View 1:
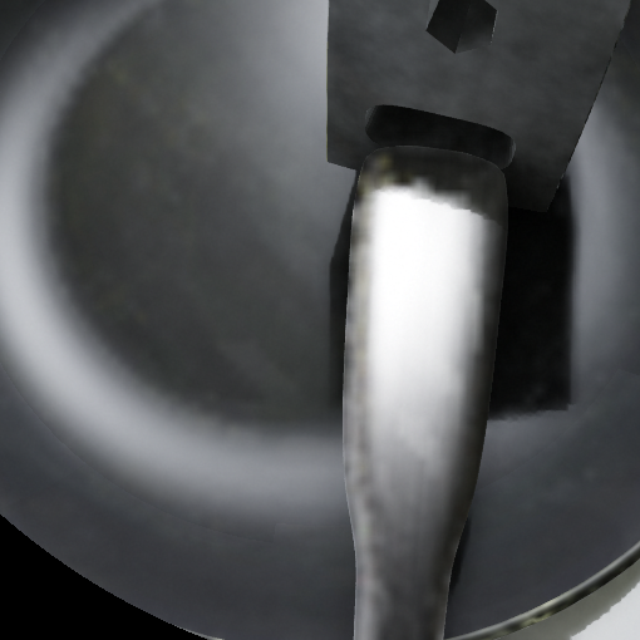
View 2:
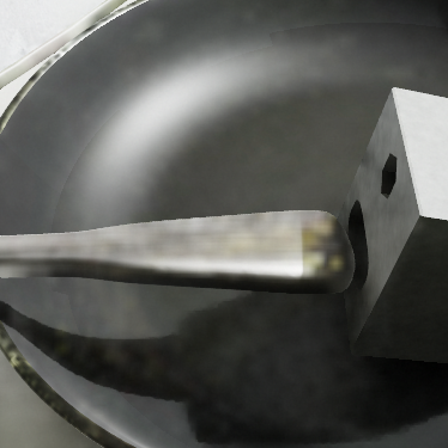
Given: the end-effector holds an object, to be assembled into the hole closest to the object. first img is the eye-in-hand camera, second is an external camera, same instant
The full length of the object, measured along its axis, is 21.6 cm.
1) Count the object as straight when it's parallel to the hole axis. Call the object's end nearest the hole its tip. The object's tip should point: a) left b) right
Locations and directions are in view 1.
b
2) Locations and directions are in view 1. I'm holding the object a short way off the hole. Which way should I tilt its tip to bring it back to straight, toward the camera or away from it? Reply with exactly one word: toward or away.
away
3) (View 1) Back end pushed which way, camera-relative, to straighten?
Toward the camera.
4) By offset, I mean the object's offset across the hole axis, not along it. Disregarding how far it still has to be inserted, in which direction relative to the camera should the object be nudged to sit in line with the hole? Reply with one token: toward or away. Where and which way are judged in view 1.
toward
